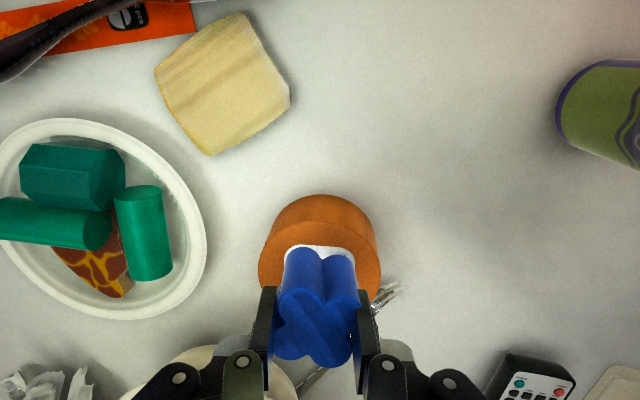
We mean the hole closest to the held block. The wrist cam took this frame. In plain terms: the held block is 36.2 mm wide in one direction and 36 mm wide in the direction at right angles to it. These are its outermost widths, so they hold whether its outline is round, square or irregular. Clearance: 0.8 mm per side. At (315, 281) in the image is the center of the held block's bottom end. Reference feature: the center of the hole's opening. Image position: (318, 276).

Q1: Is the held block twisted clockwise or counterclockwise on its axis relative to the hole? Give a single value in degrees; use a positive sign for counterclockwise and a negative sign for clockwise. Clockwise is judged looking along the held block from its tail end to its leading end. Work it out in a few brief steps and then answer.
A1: Across its leading end, its midline runs from (282, 273) to (348, 288)
Matched to the hole, that would run from (281, 279) to (350, 282)
So it's rolled about 11° clockwise
Final answer: -11
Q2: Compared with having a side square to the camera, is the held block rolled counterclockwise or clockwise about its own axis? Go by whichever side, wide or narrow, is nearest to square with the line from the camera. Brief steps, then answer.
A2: Across its leading end, its midline runs from (282, 273) to (348, 288)
Square to the camera, that would run from (281, 280) to (350, 281)
So it's rolled about 14° clockwise
Final answer: Clockwise
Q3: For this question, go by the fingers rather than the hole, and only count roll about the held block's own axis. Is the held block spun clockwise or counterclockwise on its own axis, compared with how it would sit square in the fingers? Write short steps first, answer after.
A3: Across its leading end, its midline runs from (282, 273) to (348, 288)
Square in the fingers, that would run from (281, 279) to (350, 282)
So it's rolled about 12° clockwise
Final answer: Clockwise
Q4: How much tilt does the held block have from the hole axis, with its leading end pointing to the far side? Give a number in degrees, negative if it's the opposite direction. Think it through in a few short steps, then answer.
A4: If it were straight, the held block would be seen about 36° from end-on
It's seen about 31° from end-on
Its tail end leans 36 - 31 = 5° to the near side, so its leading end points to the far side
Final answer: 5
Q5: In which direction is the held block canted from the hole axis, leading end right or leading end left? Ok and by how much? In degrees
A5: Left, 3°
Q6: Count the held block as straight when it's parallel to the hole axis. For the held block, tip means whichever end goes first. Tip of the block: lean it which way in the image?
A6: Right
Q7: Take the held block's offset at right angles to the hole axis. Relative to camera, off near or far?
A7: Near
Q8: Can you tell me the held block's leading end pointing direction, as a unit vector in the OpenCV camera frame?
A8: [-0.01, -0.30, 0.95]
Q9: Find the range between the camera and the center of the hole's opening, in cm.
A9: 21.8 cm
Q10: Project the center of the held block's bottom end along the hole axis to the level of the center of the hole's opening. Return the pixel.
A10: (319, 253)
